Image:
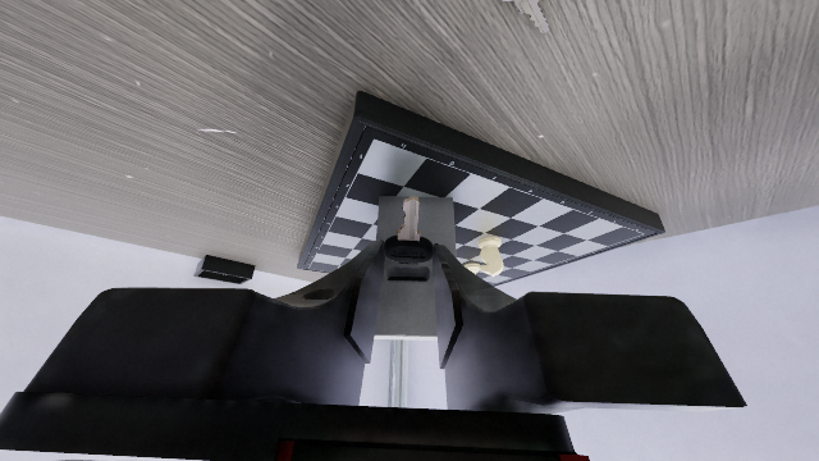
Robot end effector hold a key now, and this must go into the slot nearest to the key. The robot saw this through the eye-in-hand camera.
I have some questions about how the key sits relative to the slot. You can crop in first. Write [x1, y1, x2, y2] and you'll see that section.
[350, 160, 480, 290]
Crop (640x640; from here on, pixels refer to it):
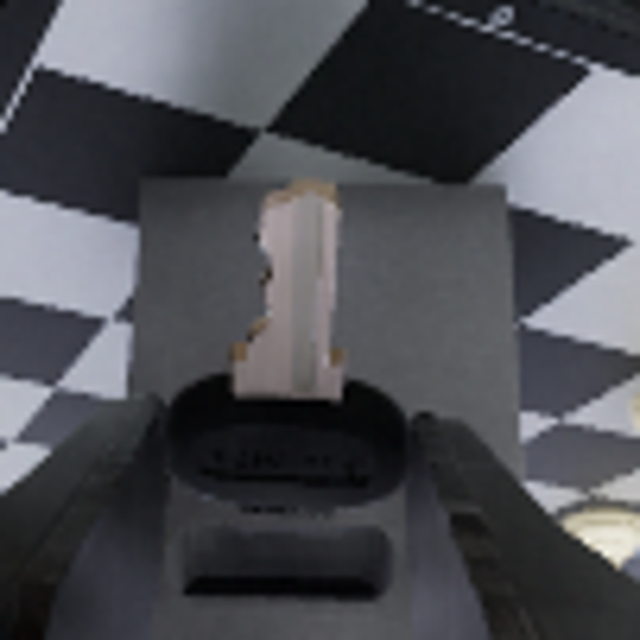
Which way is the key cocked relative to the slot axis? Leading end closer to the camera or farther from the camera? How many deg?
Closer, 1°
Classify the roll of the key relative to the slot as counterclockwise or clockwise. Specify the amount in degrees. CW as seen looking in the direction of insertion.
Clockwise, 2°
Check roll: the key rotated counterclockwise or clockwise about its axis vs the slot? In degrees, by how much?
Clockwise, 2°
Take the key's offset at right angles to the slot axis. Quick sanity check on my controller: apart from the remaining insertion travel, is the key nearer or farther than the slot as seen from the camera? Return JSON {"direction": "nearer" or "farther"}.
{"direction": "nearer"}
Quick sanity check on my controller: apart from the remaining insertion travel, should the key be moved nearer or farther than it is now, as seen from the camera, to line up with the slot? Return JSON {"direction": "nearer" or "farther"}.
{"direction": "farther"}
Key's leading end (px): (285, 493)
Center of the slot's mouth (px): (280, 560)
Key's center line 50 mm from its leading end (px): (290, 279)
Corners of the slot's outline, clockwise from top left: (168, 521), (393, 526), (394, 600), (163, 595)
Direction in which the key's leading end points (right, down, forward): [-0.01, 0.46, 0.89]
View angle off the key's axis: 21°
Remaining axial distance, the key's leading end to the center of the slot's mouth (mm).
Hard to tell at this size: probably 29 to 50 mm. A closer look would settle it.
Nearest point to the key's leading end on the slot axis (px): (281, 478)
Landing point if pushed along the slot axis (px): (283, 573)
